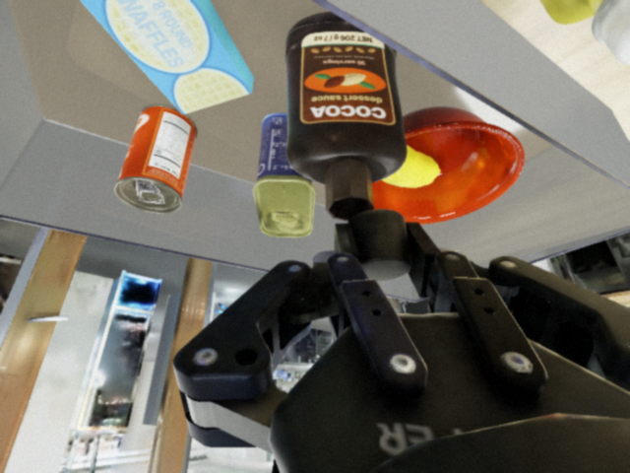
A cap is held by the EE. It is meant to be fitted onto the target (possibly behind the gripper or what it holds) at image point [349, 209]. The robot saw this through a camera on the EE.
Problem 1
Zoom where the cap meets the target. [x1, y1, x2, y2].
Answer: [310, 170, 470, 330]
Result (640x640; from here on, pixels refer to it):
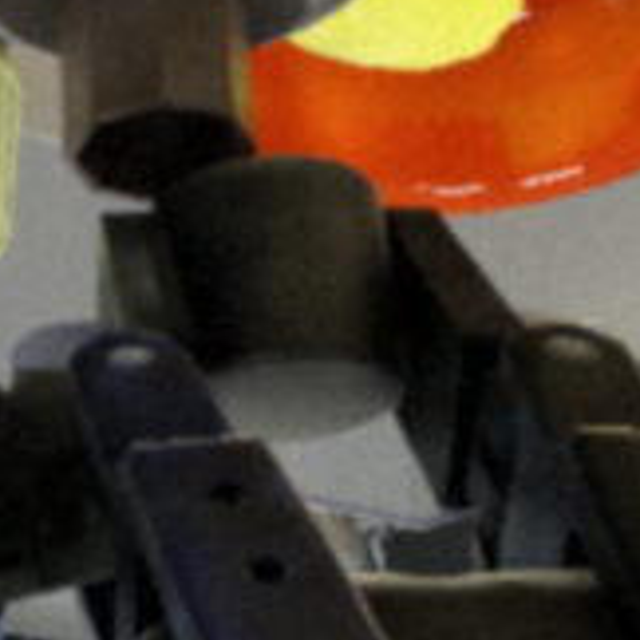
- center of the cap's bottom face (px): [260, 215]
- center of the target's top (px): [159, 155]
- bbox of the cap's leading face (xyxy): [144, 152, 380, 269]
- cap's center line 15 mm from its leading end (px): [272, 320]
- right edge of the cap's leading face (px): [381, 204]
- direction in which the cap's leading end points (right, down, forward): [-0.01, -0.89, 0.46]
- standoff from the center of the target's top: 7.8 mm
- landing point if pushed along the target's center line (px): [255, 164]
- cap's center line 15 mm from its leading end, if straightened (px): [270, 321]

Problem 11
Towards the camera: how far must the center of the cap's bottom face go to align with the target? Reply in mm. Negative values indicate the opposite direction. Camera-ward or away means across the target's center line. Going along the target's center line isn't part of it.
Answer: 4.1

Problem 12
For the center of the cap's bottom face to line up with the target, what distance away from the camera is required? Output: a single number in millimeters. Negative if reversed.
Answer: -4.1
